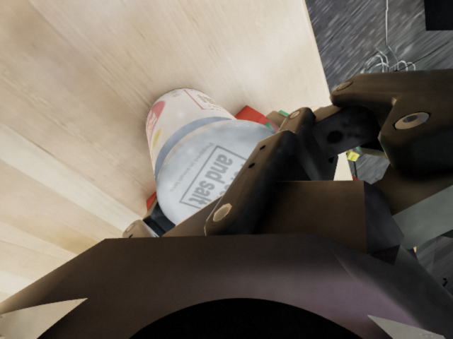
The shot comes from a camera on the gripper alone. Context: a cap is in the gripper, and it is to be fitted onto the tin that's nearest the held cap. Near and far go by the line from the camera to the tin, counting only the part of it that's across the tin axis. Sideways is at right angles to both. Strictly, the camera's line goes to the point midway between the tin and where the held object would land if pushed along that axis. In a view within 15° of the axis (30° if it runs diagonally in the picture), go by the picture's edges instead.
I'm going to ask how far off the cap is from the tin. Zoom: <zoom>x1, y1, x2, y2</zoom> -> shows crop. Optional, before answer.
<zoom>140, 0, 350, 210</zoom>
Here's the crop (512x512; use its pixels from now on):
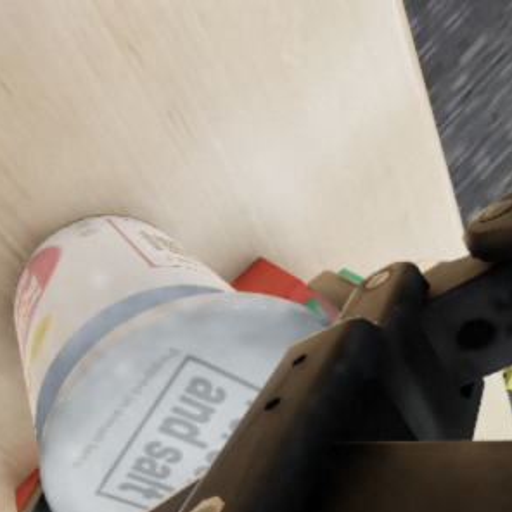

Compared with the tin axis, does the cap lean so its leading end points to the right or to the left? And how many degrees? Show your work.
Leading end at [218, 448]
10 mm back along its center line: [226, 475]
If it were straight, that would be at [234, 472]
The difference has a component of 8.5 px to the left
At about 4.54 px/mm, that's 8.5 / 4.54 = 1.9 mm
Its rear end leans asin(1.9 / 10) = 11° that way, so its leading end points to the right
Final answer: 11° right

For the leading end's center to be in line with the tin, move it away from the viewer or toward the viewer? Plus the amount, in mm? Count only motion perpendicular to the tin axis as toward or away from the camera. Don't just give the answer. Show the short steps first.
Leading end at [218, 448], tin at [174, 414]
Gap along the axis ≈ 27.1 mm
Pushed straight on, it lands at [182, 395]
Its miss has a component of 12.2 px toward the viewer
Scale that way ≈ 2.99 px/mm
Offset = 12.2 / 2.99 = 4.1 mm
Final answer: 4.1 mm away

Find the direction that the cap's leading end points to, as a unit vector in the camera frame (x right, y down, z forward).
[-0.18, -0.55, 0.81]

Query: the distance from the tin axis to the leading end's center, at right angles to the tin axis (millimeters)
6.2
